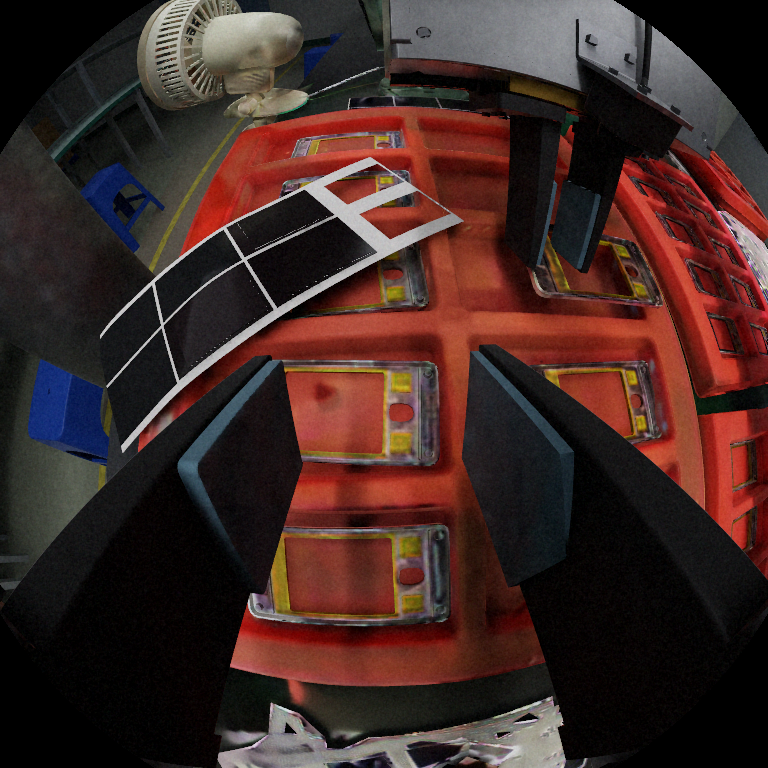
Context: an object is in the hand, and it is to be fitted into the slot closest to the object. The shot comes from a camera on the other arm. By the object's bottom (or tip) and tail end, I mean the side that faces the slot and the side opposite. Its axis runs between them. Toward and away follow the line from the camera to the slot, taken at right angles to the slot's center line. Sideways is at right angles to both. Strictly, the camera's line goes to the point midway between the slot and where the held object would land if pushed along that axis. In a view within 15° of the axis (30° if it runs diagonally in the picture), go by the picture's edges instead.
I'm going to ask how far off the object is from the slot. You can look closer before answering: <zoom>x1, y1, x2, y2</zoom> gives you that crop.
<zoom>328, 40, 768, 480</zoom>
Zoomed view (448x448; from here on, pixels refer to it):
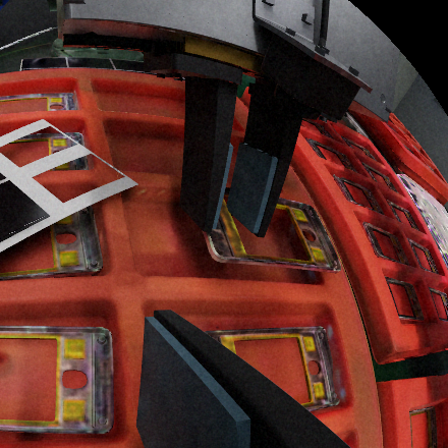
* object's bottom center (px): [271, 230]
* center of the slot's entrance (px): [232, 231]
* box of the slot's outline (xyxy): [118, 183, 324, 285]
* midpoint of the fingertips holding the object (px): [221, 218]
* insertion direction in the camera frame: [0.02, 0.30, 0.96]
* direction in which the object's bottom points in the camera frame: [0.01, 0.29, 0.96]
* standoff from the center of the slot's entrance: 14.8 mm
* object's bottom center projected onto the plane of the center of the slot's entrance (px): [258, 245]
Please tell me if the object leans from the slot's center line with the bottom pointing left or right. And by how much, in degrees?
0°
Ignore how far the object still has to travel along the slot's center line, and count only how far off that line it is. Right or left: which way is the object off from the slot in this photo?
It's off to the right.
